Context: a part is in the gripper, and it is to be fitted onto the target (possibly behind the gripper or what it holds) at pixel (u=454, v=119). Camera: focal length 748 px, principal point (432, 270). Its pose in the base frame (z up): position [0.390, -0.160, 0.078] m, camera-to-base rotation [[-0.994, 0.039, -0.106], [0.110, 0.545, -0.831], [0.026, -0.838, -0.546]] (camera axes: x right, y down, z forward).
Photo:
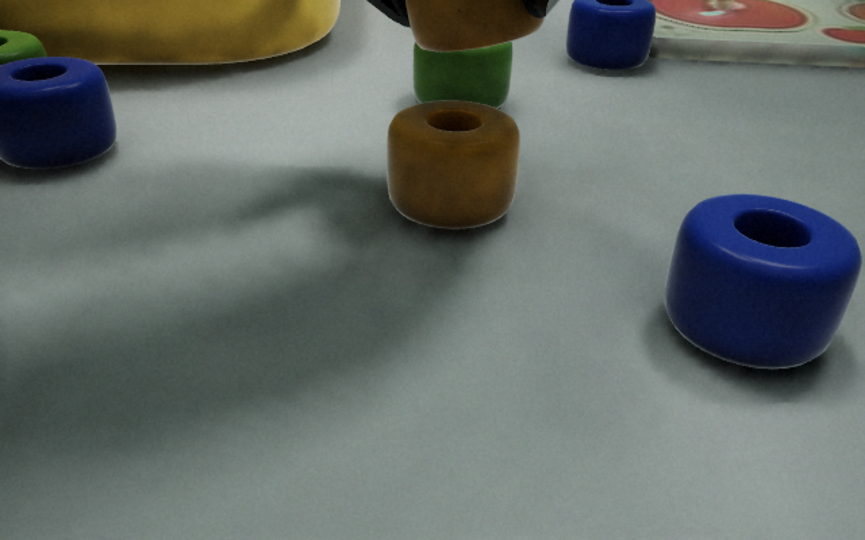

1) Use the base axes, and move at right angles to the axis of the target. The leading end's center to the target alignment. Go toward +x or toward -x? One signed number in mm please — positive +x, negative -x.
6.3
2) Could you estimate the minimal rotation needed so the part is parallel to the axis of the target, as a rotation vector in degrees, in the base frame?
[-9, -10, 0]
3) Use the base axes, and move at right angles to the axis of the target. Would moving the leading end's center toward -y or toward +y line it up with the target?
+y
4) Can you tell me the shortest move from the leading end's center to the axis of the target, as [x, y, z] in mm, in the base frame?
[6.3, 10.4, 0.0]
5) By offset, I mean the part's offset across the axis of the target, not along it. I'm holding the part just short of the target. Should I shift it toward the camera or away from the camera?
I should shift it toward the camera.
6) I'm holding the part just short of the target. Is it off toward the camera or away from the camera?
It's off away from the camera.
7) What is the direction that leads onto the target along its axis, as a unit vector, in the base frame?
[0.00, 0.00, -1.00]
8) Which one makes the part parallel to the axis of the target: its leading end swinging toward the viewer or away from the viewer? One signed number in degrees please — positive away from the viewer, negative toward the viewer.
7
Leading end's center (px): (480, 38)
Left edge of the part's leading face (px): (417, 49)
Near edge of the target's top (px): (452, 145)
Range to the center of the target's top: 15.7 cm
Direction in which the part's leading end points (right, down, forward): [0.17, 0.89, 0.43]
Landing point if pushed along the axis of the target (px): (476, 101)
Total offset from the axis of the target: 12.2 mm
